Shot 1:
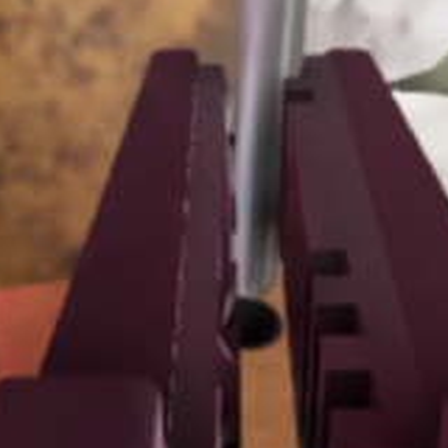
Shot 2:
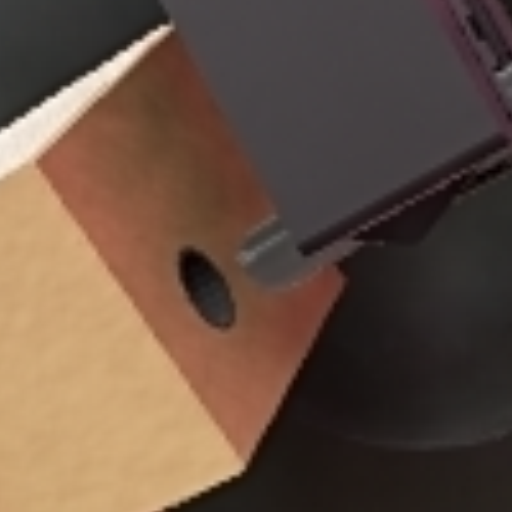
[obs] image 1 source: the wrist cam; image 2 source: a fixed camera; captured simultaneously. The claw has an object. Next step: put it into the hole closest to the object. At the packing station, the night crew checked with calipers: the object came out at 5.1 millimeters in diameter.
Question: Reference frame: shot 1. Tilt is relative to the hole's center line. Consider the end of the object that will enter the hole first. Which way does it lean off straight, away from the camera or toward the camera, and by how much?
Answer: Away from the camera, 3°

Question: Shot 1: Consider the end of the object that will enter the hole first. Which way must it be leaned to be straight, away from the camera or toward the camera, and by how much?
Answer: Toward the camera, 3°

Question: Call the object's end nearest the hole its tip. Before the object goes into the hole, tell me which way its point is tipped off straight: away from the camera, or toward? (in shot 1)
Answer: Away
